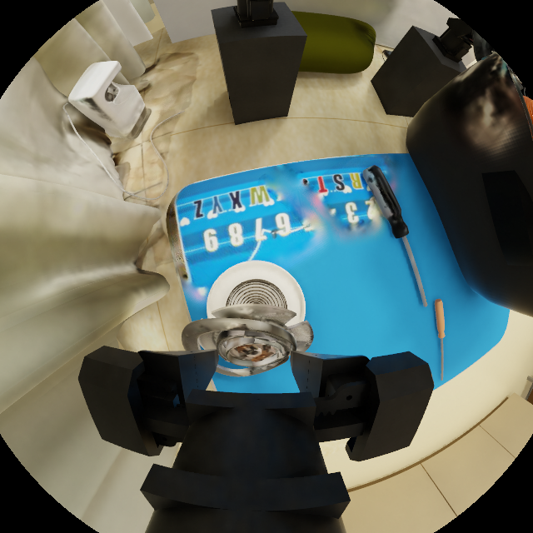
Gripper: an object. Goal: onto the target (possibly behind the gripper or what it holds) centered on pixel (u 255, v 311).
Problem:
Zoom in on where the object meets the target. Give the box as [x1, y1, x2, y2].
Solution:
[150, 240, 350, 440]
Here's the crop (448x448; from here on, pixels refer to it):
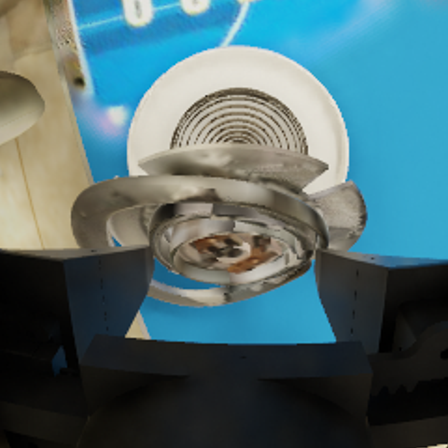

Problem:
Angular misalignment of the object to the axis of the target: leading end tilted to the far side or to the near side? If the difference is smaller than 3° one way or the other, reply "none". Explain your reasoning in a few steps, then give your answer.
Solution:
Leading end at [234, 225]
10 mm back along its center line: [233, 248]
If it were straight, that would be at [233, 237]
The difference has a component of 13.4 px to the far side
At about 2.38 px/mm, that's 13.4 / 2.38 = 5.6 mm
Its tail end leans asin(5.6 / 10) = 34° that way, so its leading end points to the near side
Final answer: Near side

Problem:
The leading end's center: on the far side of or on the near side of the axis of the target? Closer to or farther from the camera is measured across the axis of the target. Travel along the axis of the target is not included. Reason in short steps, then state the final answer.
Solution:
Leading end at [234, 225], target at [237, 160]
Gap along the axis ≈ 51.3 mm
Pushed straight on, it lands at [236, 179]
Its miss has a component of 19.3 px to the far side
Scale that way ≈ 1.97 px/mm
Offset = 19.3 / 1.97 = 9.8 mm
Final answer: Far side
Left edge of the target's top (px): [126, 153]
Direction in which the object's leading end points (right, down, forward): [-0.01, -0.65, 0.76]
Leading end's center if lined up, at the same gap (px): [235, 202]
